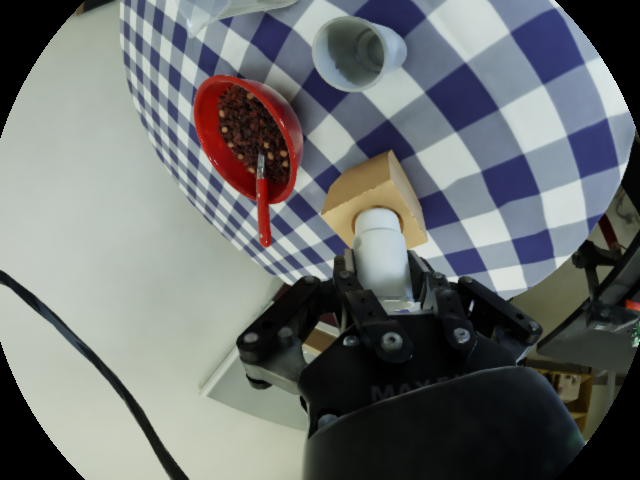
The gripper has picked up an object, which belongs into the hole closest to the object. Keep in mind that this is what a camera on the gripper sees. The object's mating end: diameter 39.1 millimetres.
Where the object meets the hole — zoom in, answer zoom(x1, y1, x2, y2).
zoom(300, 110, 530, 340)
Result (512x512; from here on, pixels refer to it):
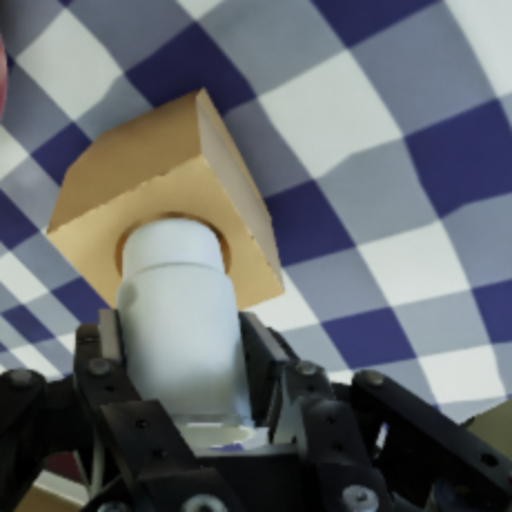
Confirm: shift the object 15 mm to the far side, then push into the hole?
Not yet. Swing the object's rear end 6° left and 20° to the near side, pivoting on its leading end. Then make that move, and push it straight in.
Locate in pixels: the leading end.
(170, 239)
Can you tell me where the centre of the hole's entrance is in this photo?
(172, 260)
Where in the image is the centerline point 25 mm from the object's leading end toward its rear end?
(175, 304)
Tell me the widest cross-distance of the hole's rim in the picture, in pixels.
117
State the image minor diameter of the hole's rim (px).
90
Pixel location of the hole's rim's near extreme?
(174, 211)
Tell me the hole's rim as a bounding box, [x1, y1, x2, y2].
[114, 211, 231, 302]
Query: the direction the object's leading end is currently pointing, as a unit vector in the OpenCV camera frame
[0.05, -0.90, 0.44]
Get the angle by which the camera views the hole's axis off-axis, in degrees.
40
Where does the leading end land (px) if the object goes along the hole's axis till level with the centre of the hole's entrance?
(170, 227)
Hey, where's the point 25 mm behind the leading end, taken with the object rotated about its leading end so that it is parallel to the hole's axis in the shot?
(168, 288)
